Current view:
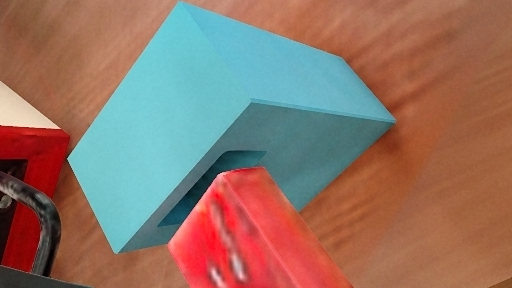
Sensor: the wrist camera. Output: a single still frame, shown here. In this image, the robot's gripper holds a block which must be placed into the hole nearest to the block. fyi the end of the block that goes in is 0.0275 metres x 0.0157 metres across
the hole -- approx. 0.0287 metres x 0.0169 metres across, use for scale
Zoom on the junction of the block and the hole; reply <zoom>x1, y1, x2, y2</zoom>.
<zoom>110, 48, 350, 288</zoom>
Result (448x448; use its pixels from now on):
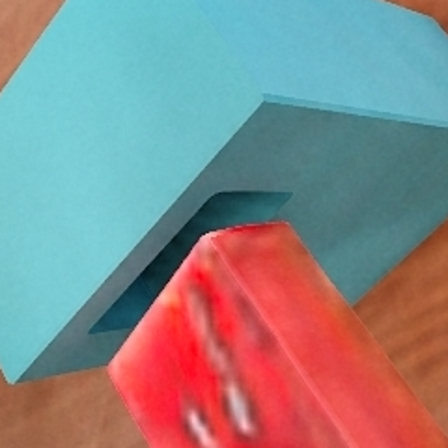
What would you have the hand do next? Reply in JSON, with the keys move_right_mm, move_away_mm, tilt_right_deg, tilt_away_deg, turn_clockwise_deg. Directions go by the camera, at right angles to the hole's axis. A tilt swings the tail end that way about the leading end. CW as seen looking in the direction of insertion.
{"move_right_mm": 1.8, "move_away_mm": 0.4, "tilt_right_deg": -1, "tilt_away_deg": 2, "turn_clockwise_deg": 7}
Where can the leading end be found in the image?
(193, 292)
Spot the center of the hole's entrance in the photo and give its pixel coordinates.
(191, 263)
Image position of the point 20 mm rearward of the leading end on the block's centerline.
(278, 422)
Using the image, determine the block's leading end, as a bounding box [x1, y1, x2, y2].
[100, 216, 288, 367]
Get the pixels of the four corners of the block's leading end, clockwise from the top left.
(200, 227), (288, 216), (187, 345), (100, 367)
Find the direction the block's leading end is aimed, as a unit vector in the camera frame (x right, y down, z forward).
[-0.54, -0.72, 0.43]
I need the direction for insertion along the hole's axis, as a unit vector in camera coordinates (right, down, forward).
[-0.53, -0.75, 0.40]
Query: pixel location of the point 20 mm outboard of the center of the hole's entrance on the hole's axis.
(271, 391)
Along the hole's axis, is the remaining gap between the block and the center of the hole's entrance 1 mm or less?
No
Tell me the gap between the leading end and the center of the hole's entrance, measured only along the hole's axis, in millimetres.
4 mm
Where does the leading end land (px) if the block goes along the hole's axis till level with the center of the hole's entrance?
(179, 269)
